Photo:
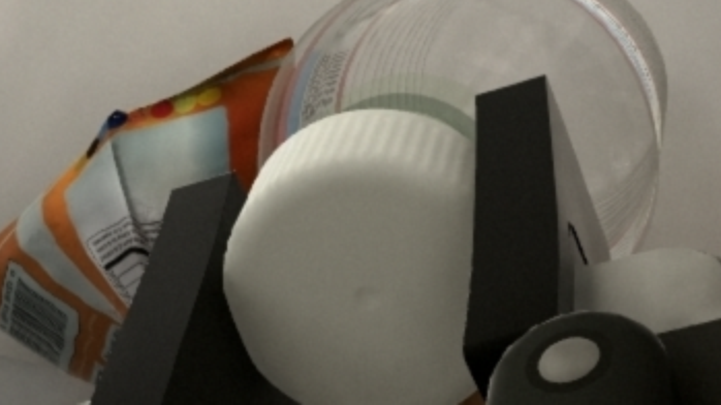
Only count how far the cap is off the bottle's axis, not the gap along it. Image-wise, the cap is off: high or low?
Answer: High

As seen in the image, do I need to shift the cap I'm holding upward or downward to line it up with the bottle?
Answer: downward

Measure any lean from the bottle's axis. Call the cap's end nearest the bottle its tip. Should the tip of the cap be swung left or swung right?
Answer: It should be swung right.

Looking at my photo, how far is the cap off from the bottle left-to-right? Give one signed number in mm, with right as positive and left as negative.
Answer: +6.5 mm

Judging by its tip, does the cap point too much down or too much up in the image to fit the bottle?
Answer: up

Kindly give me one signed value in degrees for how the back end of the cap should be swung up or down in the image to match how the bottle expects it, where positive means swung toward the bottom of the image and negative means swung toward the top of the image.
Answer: -15°
